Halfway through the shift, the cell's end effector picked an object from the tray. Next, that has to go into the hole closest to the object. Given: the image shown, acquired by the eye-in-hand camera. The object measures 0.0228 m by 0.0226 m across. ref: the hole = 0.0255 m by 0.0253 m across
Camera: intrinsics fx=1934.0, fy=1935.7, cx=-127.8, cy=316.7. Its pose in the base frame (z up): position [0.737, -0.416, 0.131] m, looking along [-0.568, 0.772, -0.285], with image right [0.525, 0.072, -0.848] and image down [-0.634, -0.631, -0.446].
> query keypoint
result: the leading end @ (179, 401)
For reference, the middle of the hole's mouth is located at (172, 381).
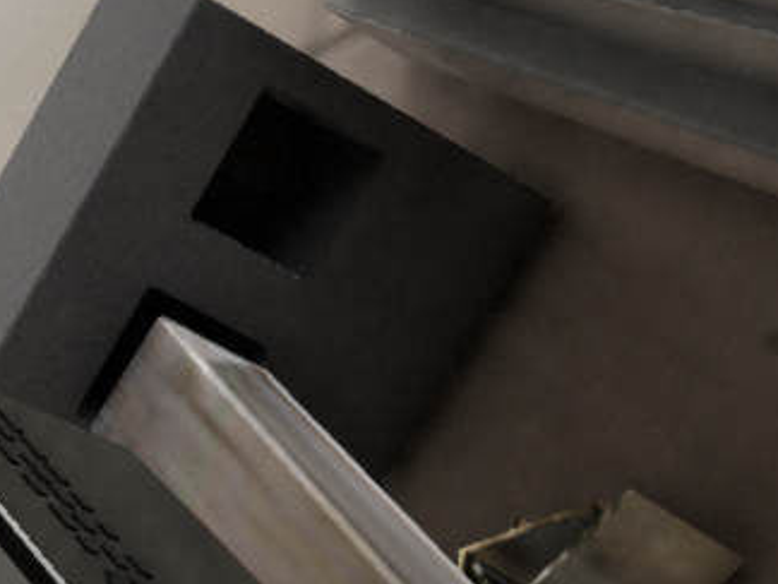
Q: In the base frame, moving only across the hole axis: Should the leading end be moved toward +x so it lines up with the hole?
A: Yes
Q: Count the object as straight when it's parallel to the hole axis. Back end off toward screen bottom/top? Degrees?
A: Toward screen bottom, 3°
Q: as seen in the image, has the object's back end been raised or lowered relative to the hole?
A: it's been lowered.
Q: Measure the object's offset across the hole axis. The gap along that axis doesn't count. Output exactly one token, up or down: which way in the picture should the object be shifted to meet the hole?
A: up
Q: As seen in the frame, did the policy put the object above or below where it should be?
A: Below
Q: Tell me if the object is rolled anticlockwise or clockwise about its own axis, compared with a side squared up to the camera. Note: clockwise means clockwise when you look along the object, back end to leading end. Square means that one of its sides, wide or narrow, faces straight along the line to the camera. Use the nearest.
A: Anticlockwise
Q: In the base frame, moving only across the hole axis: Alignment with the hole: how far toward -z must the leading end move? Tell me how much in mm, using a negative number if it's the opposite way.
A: 0.6
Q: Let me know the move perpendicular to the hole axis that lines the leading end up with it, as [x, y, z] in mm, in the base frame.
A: [1.4, 0.7, -0.6]
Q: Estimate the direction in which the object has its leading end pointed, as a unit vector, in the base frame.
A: [-0.41, 0.91, 0.00]
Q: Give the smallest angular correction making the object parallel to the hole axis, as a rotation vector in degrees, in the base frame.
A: [0, 0, 4]
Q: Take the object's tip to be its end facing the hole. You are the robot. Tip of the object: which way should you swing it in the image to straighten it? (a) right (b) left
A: b
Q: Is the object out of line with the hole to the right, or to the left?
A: left
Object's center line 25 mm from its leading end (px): (226, 459)
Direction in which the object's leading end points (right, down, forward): [-0.14, -0.32, 0.94]
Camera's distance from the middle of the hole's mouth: 33.3 cm
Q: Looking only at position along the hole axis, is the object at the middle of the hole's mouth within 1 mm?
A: No
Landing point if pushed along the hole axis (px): (165, 388)
